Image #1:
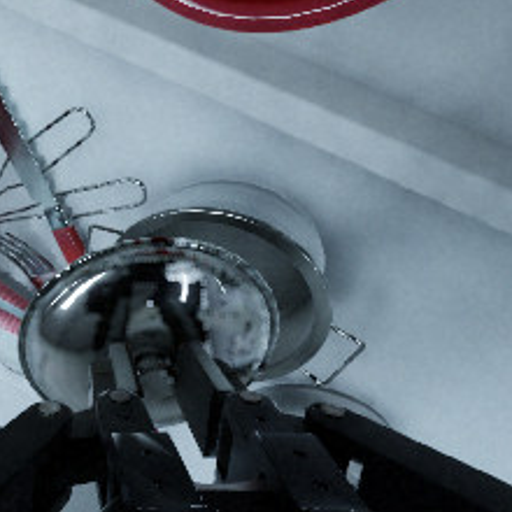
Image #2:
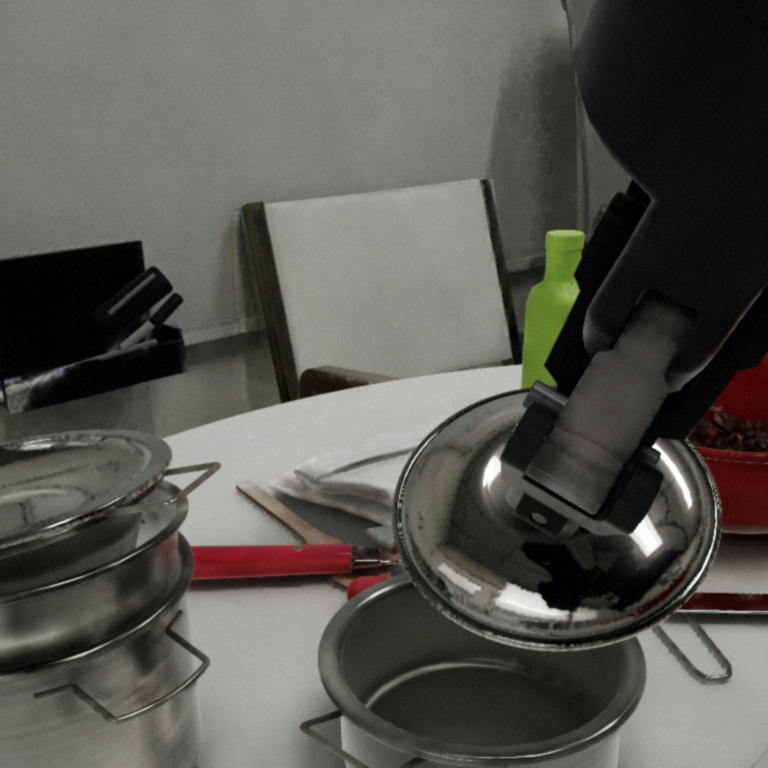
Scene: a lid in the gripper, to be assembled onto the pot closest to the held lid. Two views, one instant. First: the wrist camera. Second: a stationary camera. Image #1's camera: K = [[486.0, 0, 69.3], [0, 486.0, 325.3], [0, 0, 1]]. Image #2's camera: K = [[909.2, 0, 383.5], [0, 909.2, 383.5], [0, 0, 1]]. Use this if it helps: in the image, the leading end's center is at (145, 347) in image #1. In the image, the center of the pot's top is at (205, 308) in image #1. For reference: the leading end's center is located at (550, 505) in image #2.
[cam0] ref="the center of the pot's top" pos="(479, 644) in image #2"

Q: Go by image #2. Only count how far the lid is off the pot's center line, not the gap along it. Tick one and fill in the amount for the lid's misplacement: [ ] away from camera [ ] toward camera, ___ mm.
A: Away from camera, 5.8 mm
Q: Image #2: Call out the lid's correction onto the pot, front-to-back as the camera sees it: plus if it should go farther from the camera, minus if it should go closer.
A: -5.8 mm
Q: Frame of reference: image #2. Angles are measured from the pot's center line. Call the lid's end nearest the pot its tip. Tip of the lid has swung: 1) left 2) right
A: 2
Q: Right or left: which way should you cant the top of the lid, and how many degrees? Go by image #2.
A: Right, 4 degrees
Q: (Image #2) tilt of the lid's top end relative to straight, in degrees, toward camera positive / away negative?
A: +27°
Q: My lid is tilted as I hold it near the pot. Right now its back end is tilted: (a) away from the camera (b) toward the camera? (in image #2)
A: b
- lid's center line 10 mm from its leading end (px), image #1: (149, 366)
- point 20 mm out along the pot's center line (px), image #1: (193, 339)
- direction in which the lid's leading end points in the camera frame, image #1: [-0.01, -0.65, 0.76]
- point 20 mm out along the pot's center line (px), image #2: (479, 588)
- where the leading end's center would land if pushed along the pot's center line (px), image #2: (545, 638)
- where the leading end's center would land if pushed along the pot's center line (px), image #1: (181, 272)
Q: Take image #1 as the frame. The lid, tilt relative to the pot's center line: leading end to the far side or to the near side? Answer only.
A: far side
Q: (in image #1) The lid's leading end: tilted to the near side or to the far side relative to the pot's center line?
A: far side
